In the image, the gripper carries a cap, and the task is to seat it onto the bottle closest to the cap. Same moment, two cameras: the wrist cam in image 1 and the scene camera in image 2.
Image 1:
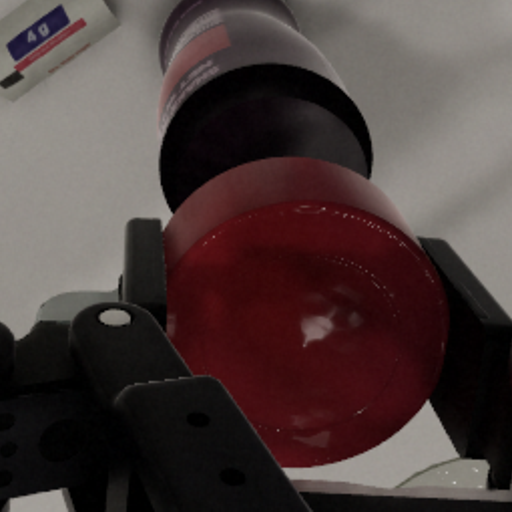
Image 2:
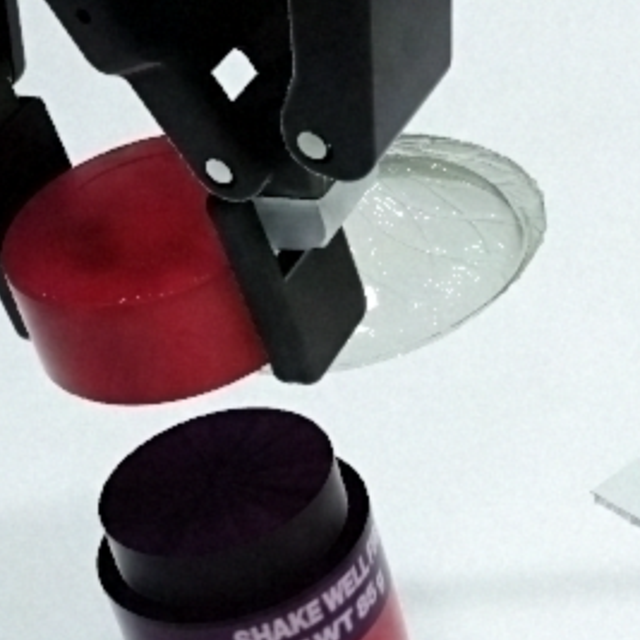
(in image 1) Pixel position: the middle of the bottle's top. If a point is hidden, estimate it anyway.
x=272, y=187
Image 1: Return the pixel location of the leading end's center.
x=284, y=282
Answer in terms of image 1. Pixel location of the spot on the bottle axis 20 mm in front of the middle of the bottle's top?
x=286, y=231
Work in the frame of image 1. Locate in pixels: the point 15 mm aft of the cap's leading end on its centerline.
x=296, y=326
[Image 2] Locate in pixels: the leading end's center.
x=183, y=311
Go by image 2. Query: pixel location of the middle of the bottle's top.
x=215, y=478
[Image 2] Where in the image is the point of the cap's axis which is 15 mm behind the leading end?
x=157, y=237
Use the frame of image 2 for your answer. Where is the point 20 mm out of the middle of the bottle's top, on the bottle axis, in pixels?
x=184, y=385
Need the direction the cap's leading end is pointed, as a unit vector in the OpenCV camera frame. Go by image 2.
[0.19, 0.75, 0.63]
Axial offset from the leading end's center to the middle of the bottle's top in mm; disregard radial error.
32.7 mm
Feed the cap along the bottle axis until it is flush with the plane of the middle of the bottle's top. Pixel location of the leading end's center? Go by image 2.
x=235, y=467
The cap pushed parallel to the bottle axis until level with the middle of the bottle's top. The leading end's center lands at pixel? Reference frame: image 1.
x=262, y=202
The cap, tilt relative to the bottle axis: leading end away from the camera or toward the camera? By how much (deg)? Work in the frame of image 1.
3.2 degrees away
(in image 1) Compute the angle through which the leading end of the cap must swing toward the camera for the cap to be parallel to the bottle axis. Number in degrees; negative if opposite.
3.2
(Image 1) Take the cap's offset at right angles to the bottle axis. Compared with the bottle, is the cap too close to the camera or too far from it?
Too far
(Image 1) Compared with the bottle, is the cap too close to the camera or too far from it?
Too far
